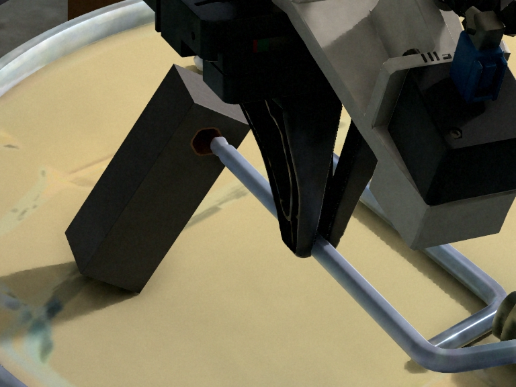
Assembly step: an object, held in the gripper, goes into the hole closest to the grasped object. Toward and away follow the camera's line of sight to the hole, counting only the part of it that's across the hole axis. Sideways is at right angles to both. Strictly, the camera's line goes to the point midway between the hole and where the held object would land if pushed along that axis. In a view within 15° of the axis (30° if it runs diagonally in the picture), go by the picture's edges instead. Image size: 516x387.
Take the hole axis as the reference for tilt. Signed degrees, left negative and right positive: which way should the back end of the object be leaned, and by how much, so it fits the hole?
-9°
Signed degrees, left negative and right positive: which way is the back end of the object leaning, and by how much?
+9°
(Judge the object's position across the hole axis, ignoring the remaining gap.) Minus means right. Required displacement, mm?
2.9 mm
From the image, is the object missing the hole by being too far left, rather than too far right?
No
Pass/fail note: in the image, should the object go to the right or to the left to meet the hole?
To the left
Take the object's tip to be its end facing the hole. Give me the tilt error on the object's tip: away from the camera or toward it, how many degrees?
Away from the camera, 6°
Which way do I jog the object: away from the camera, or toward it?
away
